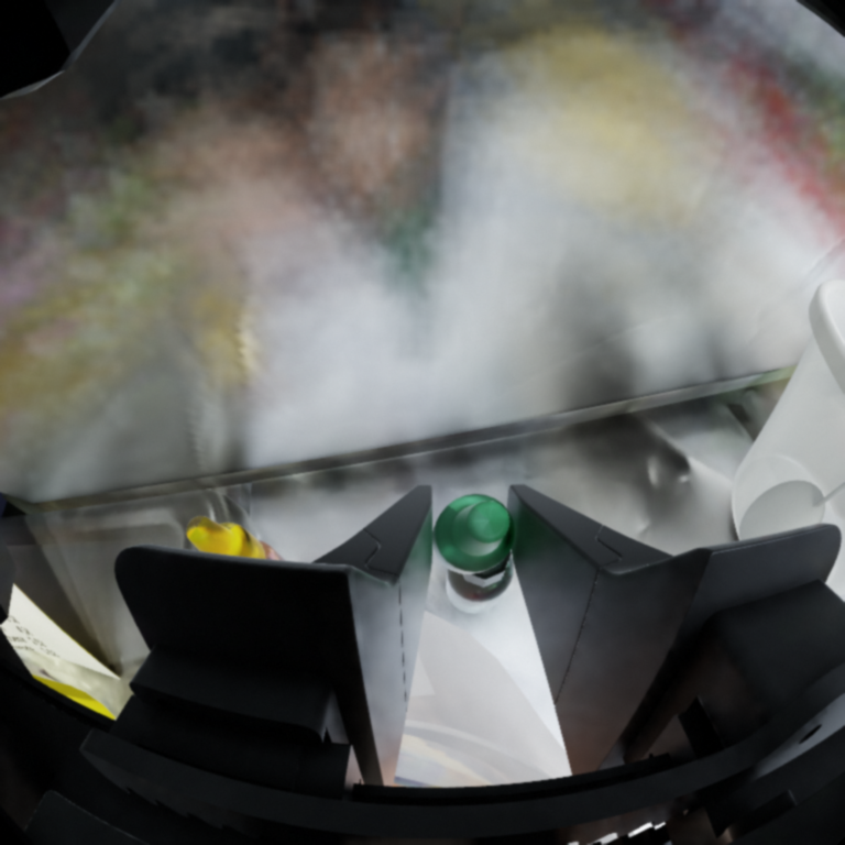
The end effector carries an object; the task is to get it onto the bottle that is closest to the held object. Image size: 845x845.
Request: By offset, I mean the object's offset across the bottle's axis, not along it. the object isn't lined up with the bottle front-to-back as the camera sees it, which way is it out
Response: back, away from the camera
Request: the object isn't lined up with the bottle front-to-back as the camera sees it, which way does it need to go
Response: forward, toward the camera
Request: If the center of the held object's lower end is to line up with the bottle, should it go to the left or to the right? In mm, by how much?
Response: 5 mm right
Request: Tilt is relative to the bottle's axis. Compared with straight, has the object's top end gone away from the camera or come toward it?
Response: Toward
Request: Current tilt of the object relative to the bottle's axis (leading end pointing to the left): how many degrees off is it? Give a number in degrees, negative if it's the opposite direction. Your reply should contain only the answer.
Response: +6
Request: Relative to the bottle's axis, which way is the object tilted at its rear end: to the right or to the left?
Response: right
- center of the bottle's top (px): (484, 553)
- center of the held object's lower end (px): (468, 538)
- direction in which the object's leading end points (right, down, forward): [0.02, 0.40, 0.92]
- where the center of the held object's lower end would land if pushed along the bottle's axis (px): (468, 550)
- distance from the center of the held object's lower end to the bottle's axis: 5 mm
